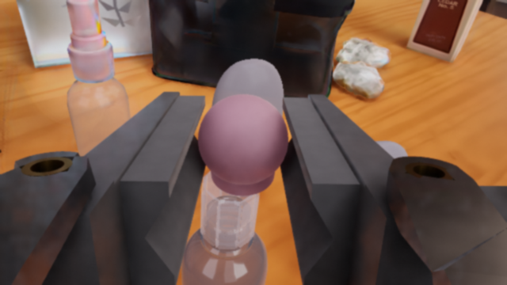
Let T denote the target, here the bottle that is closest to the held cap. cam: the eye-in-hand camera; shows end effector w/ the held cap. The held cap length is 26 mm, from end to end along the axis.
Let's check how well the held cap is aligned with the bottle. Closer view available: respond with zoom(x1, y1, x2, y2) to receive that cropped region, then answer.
zoom(130, 90, 320, 280)
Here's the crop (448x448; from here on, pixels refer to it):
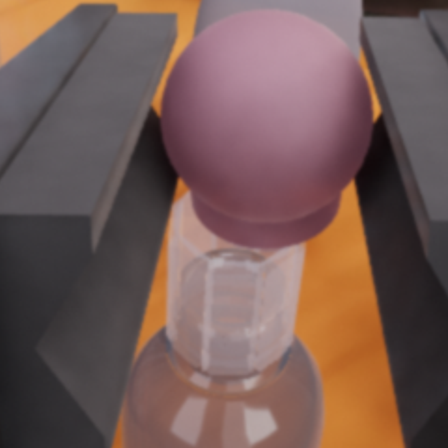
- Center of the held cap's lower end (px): (266, 195)
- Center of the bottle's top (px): (238, 219)
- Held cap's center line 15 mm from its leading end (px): (267, 102)
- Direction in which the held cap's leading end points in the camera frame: [-0.03, 0.78, 0.63]
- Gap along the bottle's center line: 4 mm
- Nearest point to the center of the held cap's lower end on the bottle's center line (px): (239, 198)
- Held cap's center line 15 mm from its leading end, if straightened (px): (275, 101)
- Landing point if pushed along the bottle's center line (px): (264, 215)
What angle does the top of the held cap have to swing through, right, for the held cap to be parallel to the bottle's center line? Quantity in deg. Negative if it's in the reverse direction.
4
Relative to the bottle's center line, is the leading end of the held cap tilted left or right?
Right
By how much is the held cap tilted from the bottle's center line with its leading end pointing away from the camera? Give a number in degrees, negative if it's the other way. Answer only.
2
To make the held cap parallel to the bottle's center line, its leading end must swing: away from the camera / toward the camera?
Toward
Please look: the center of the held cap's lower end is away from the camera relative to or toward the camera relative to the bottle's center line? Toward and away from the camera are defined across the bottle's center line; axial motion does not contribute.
Away
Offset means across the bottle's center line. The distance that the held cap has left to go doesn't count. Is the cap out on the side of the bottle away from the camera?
Yes
